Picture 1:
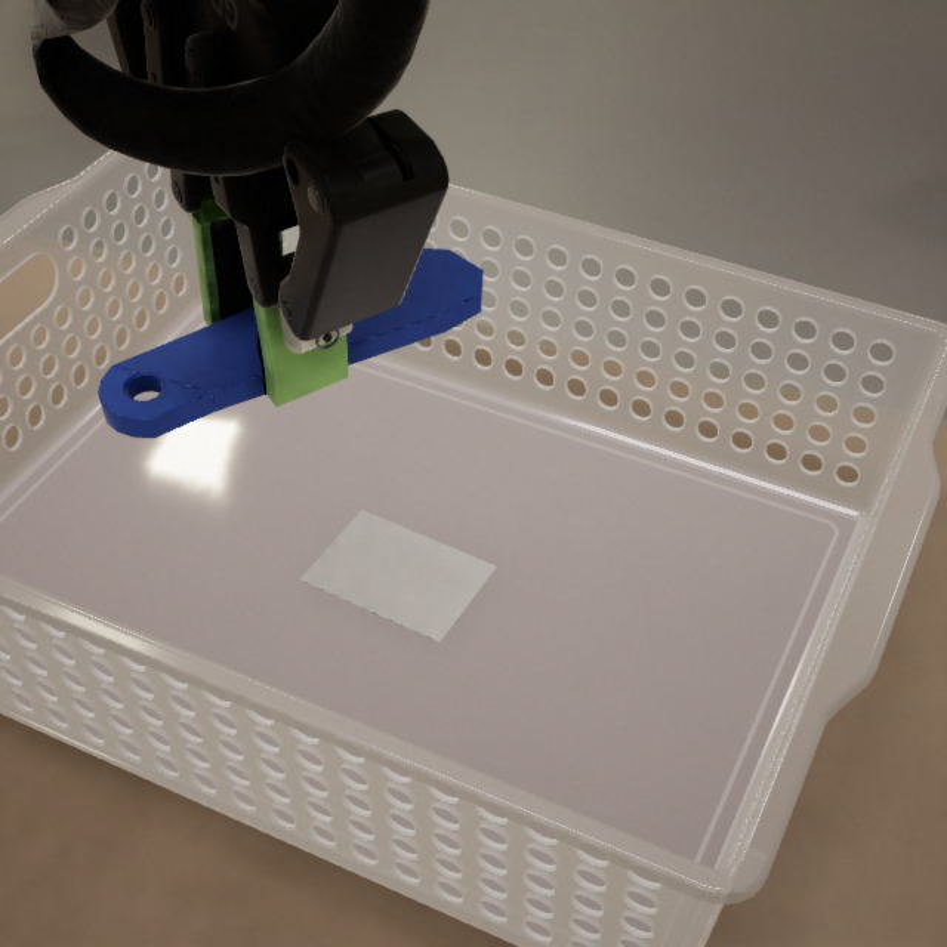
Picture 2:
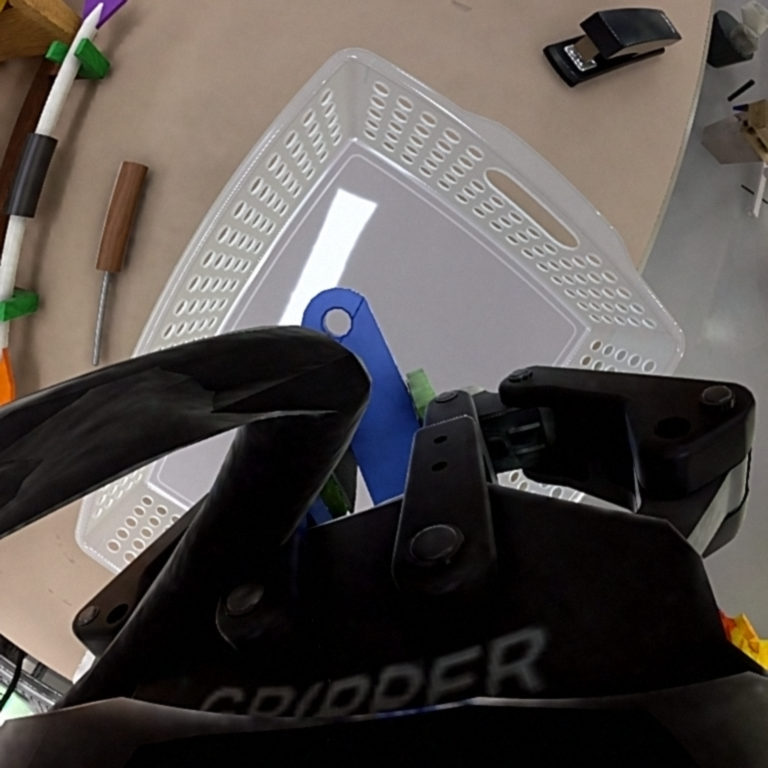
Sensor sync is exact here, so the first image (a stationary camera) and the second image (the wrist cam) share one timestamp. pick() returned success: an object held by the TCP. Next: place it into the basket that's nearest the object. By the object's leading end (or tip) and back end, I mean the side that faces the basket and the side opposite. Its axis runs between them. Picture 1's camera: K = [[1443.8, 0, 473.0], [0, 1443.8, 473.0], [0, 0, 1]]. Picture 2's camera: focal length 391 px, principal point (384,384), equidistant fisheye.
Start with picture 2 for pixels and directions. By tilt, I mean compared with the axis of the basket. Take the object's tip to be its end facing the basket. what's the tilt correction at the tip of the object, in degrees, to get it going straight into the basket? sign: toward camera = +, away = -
+2°
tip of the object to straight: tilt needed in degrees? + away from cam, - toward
-2°
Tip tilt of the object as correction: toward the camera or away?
As correction, the tip should be tilted 2° toward the camera.
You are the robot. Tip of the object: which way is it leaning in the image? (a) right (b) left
a
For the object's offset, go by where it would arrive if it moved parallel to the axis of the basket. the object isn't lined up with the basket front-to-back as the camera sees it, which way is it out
forward, toward the camera
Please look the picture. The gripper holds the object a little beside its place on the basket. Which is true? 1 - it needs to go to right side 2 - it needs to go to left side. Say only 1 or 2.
2
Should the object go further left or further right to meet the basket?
left
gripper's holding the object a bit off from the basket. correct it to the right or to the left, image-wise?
to the left
